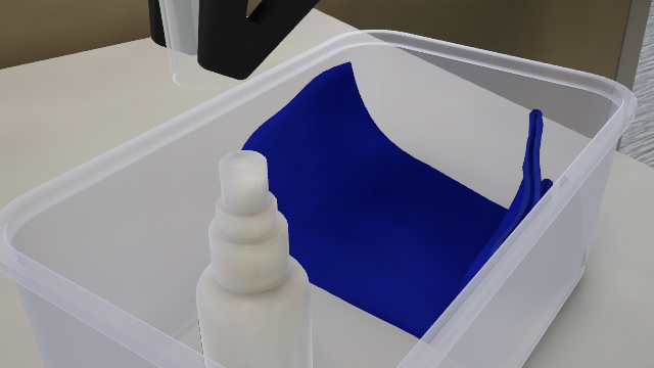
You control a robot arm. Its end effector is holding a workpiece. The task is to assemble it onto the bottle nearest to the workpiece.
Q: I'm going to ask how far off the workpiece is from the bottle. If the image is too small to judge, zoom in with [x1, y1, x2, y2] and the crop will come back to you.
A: [100, 0, 300, 200]
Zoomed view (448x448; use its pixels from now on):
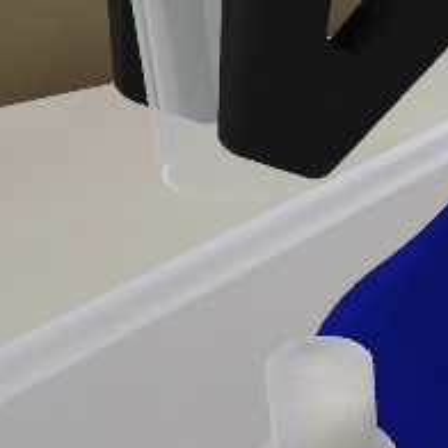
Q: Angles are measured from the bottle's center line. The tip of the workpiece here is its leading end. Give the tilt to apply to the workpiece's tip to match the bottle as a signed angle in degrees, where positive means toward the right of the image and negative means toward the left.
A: -2°
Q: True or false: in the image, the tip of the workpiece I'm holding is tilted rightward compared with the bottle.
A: True
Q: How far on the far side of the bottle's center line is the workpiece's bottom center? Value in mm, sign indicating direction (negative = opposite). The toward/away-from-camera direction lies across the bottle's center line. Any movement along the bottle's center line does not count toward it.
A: 5.3
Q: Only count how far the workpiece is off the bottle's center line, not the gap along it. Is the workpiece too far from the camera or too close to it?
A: Too far from the camera, by 5.3 mm.
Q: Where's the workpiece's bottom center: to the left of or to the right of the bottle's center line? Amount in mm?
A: left, 6.2 mm
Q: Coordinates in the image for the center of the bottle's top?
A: [318, 358]
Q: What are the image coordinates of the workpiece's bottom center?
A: [250, 167]
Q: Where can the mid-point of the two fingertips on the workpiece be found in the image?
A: [215, 138]
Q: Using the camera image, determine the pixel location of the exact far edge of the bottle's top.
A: [315, 333]
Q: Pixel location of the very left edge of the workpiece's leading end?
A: [160, 176]
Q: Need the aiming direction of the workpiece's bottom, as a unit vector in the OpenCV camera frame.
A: [0.04, 0.85, 0.53]
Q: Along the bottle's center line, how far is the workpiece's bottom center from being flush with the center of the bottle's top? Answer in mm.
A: 24.2 mm
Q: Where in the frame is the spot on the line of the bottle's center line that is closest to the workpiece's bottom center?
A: [304, 180]
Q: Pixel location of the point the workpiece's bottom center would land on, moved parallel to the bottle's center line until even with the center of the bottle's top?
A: [268, 342]
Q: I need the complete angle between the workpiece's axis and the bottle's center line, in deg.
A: 2°
